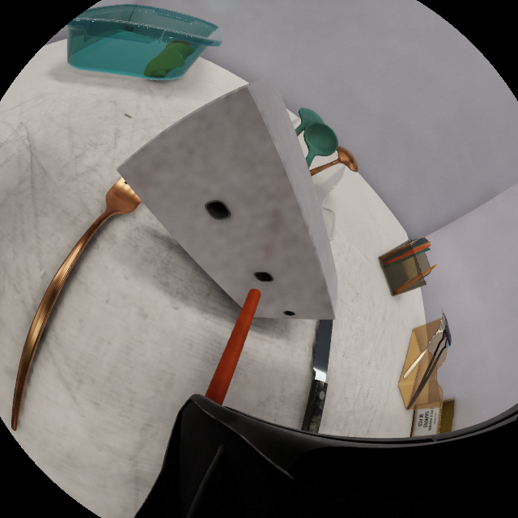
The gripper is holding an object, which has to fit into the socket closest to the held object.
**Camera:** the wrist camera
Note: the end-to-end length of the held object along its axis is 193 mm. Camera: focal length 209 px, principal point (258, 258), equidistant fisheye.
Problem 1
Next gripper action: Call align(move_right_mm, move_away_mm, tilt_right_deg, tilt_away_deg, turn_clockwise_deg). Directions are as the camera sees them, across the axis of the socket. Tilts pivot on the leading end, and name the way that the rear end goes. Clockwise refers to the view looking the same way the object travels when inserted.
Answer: align(1.7, 3.1, 5, 4, 0)
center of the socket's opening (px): (263, 277)
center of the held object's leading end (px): (256, 290)
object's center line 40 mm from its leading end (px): (221, 379)
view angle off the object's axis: 60.2 deg
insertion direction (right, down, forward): [0.23, -0.79, 0.57]
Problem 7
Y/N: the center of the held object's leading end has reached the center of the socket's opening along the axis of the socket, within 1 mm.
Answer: no
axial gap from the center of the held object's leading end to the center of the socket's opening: 9.7 mm
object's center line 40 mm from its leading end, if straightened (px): (230, 382)
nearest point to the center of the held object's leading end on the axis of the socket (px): (258, 294)
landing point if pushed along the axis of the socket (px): (261, 272)
